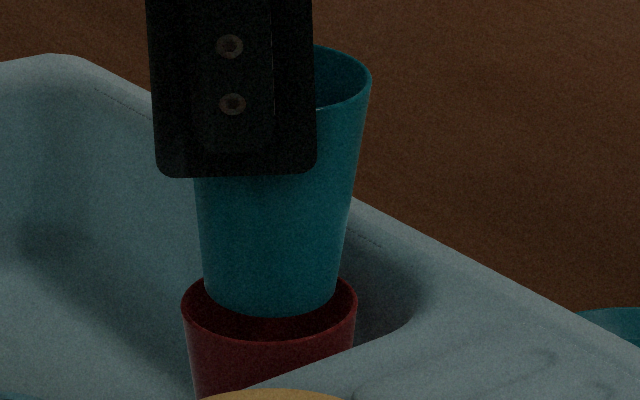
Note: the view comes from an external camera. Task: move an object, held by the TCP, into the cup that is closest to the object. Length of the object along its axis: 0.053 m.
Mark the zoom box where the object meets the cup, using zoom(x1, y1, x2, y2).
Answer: zoom(120, 90, 430, 400)
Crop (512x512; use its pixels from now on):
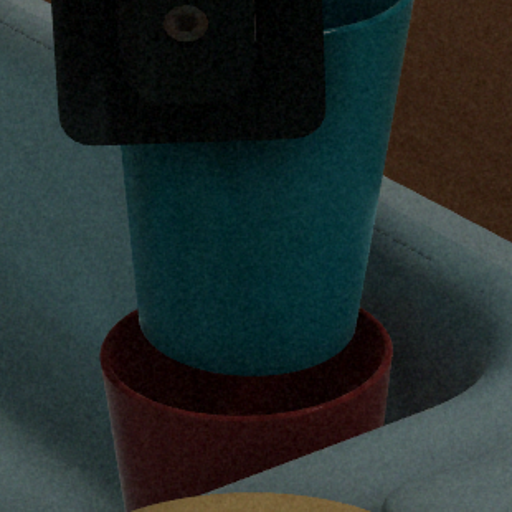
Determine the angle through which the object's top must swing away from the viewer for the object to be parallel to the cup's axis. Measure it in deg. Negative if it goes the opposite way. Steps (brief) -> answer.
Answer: If it were straight, the object would be seen about 63° from end-on
It's seen about 60° from end-on
Its top leans 63 - 60 = 3° toward the viewer, so its lower end points away from the viewer
Answer: 3
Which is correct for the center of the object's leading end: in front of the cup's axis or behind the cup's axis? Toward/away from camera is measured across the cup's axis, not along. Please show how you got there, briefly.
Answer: Lower end at (247, 320), cup at (246, 347)
Gap along the axis ≈ 3.3 mm
Pushed straight in, it lands at (248, 340)
Its miss has a component of 6.6 px away from the viewer
Scale that way ≈ 3.26 px/mm
Offset = 6.6 / 3.26 = 2.0 mm
Answer: behind
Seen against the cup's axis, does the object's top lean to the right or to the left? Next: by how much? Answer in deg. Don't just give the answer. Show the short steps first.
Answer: Lower end at (247, 320)
20 mm back along its center line: (252, 195)
If it were straight, that would be at (244, 192)
The difference has a component of 7.1 px to the right
At about 7.19 px/mm, that's 7.1 / 7.19 = 1.0 mm
Its top leans asin(1.0 / 20) = 3° that way, so its lower end points to the left
Answer: right, 3°
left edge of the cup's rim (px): (108, 350)
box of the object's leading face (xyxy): [138, 267, 356, 377]
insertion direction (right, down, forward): [0.01, 0.91, 0.41]
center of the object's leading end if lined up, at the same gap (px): (246, 326)
